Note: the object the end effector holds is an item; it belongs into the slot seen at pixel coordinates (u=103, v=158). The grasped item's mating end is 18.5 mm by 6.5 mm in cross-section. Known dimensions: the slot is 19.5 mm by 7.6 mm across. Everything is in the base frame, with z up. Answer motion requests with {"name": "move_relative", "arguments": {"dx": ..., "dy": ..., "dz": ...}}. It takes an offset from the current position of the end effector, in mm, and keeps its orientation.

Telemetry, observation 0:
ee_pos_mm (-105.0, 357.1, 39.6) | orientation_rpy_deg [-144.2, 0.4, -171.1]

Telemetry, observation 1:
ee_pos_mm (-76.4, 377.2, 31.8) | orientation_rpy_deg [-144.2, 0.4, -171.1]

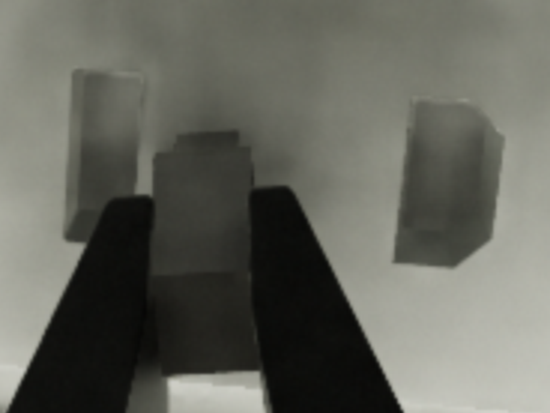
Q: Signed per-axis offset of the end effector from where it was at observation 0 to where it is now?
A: (28.6, 20.1, -7.8)
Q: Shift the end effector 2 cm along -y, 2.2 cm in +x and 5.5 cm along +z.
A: {"name": "move_relative", "arguments": {"dx": 22.0, "dy": -20.0, "dz": 55.0}}
